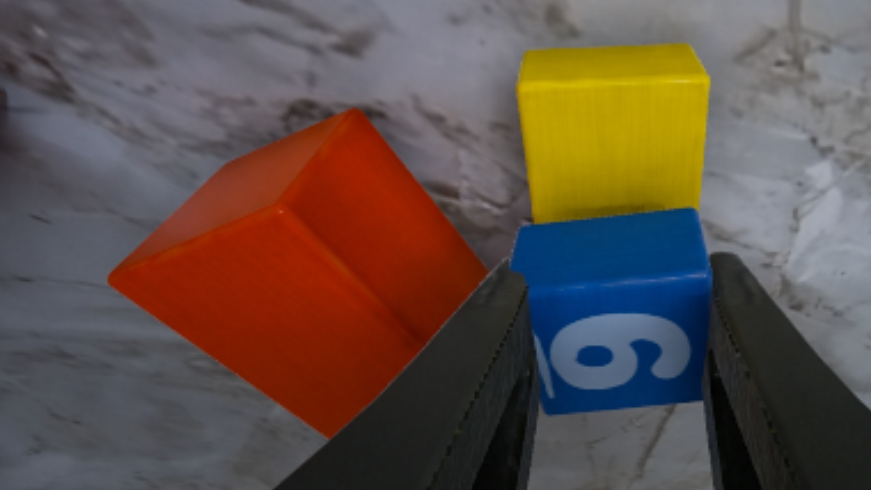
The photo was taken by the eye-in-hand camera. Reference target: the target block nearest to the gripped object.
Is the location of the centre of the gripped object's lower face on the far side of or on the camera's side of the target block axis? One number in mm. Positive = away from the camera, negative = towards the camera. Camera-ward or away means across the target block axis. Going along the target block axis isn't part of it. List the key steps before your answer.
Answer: Leading end at (618, 277), target block at (617, 163)
Gap along the axis ≈ 6.7 mm
Pushed straight on, it lands at (615, 250)
Its miss has a component of 85.5 px away from the camera
Scale that way ≈ 4.69 px/mm
Offset = 85.5 / 4.69 = 18.2 mm
So: 18.2
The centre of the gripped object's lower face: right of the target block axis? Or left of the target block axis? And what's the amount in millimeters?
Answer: 2.1 mm left
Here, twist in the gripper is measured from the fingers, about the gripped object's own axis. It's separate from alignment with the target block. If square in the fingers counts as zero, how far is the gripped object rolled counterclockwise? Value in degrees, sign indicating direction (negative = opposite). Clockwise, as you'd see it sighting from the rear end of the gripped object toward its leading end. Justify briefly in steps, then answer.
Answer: Across its leading end, its midline runs from (536, 286) to (702, 268)
Square in the fingers, that would run from (534, 279) to (702, 276)
So it's rolled about 7° counterclockwise
So: 7
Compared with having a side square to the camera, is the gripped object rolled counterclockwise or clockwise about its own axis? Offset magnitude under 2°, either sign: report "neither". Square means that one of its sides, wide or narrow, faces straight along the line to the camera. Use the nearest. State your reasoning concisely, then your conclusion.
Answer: Across its leading end, its midline runs from (536, 286) to (702, 268)
Square to the camera, that would run from (534, 278) to (702, 276)
So it's rolled about 8° counterclockwise
So: Counterclockwise
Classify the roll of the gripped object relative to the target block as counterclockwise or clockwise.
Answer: Counterclockwise
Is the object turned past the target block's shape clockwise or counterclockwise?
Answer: counterclockwise
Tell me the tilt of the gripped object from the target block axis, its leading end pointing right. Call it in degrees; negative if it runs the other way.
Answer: 5
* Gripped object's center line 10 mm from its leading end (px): (618, 326)
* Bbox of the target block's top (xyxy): [514, 76, 712, 238]
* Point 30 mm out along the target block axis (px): (639, 311)
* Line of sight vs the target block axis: 33°
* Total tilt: 5°
